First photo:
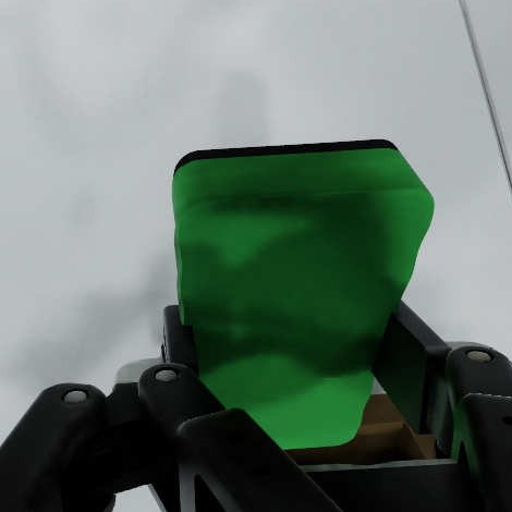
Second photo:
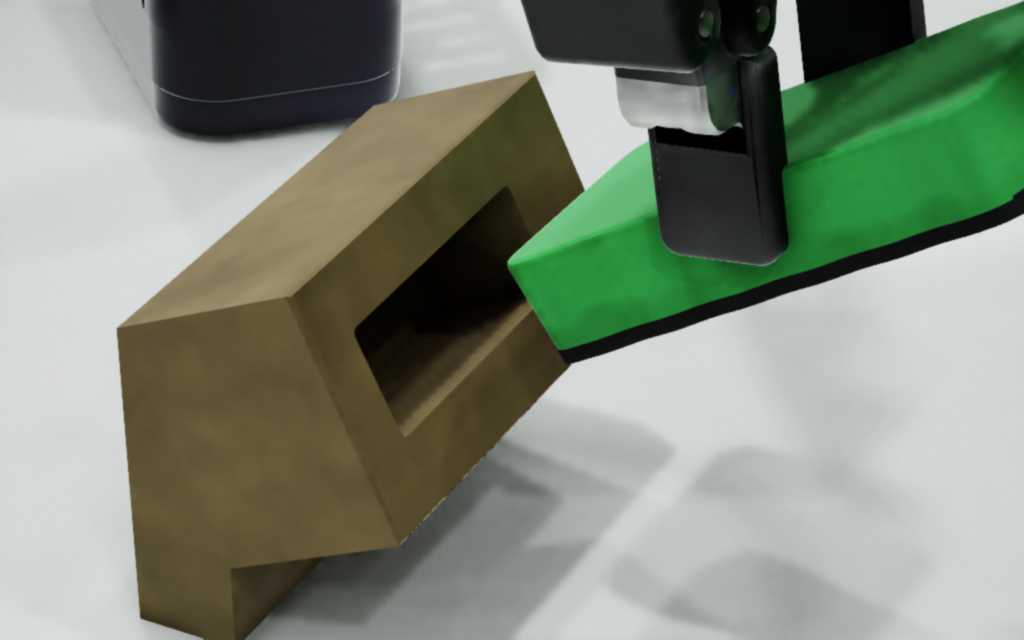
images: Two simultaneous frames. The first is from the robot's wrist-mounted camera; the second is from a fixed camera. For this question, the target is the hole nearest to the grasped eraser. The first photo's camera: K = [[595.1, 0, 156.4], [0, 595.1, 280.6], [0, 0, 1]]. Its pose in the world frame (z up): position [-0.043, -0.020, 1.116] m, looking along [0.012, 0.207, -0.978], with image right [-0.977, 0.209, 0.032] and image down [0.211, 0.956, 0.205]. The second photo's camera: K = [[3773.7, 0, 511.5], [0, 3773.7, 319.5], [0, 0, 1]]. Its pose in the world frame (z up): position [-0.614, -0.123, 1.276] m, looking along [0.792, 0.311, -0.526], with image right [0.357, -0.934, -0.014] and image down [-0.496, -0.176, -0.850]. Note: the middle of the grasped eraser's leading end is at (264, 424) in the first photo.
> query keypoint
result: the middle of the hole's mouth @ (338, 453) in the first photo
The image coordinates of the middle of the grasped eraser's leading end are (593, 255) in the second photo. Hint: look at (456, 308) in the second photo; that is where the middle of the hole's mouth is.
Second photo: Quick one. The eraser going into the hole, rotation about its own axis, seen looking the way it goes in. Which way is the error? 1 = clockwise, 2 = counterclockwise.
1
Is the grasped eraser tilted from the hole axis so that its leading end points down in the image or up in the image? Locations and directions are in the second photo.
down
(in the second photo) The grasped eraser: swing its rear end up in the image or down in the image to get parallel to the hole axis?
down
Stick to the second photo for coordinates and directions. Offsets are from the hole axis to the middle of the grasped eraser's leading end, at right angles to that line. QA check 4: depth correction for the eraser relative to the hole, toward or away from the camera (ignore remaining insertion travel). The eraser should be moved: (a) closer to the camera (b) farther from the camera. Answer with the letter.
a
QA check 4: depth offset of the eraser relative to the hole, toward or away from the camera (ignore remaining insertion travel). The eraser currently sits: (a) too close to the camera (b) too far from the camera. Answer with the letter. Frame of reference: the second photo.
b
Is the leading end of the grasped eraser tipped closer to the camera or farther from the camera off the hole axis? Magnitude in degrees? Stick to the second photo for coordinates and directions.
farther, 3 degrees
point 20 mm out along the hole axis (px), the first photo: (345, 414)
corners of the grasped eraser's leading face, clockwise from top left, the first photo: (189, 402), (327, 393), (343, 447), (194, 456)
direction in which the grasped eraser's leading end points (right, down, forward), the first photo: [0.05, 0.72, 0.70]
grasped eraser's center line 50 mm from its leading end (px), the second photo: (811, 179)
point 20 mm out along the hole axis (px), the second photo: (547, 292)
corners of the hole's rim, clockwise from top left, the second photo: (352, 330), (507, 183), (553, 288), (402, 441)
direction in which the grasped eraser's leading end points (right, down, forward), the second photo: [-0.74, 0.25, 0.63]
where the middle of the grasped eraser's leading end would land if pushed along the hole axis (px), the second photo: (533, 266)
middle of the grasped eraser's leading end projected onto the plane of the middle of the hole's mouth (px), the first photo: (262, 448)
